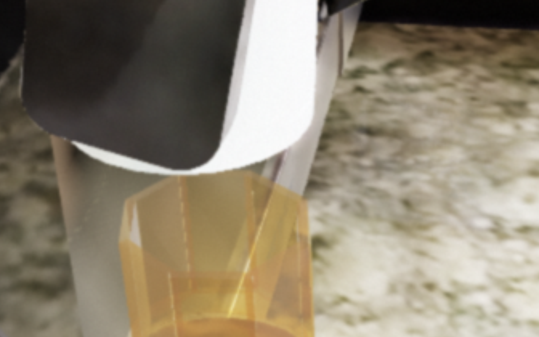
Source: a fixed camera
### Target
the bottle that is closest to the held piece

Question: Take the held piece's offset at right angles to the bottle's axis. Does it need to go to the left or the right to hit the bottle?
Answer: right
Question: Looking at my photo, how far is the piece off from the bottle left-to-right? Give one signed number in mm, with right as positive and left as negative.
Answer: -2 mm
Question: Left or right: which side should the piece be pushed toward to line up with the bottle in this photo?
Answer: right
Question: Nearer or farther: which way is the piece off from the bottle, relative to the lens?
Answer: Nearer
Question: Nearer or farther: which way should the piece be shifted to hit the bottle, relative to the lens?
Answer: Farther
